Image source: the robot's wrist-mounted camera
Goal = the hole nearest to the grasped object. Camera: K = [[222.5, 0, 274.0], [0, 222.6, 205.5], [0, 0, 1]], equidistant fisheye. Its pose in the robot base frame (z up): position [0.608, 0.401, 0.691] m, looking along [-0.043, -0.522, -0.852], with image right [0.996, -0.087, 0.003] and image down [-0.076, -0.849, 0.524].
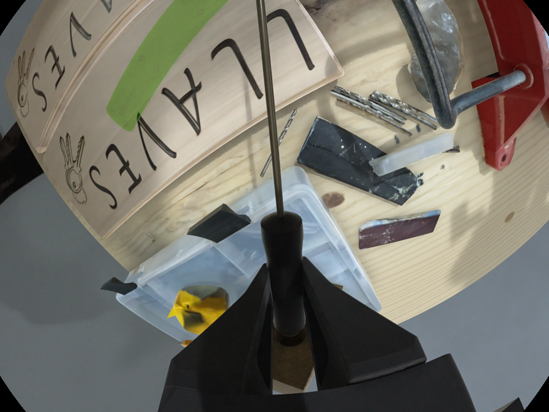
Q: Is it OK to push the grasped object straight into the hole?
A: No. Swing the grasped object's rear end 3° towards the camera, pivoting on its leading end. Shift the grasped object 2 mm towards the camera. Then push it straight in.
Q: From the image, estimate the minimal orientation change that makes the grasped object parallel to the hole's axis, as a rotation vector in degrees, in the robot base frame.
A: [3, 0, 0]
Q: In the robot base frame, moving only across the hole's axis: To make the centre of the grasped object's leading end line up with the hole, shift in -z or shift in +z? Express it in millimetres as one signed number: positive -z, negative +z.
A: -2
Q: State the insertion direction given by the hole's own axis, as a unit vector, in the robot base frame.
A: [0.00, -1.00, 0.00]
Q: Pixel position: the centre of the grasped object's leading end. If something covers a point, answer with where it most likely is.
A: (290, 328)
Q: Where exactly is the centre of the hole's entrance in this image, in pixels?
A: (290, 332)
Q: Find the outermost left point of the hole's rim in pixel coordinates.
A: (274, 333)
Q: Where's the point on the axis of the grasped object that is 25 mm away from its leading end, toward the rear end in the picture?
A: (288, 307)
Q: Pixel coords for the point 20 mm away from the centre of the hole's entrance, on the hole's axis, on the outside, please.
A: (289, 319)
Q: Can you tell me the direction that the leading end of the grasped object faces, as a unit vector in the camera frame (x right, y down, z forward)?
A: [0.09, 0.88, 0.47]
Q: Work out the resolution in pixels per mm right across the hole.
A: 1.4
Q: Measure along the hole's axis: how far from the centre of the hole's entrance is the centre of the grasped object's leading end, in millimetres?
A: 4 mm
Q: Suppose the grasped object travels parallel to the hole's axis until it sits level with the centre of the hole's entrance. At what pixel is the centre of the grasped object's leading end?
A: (290, 330)
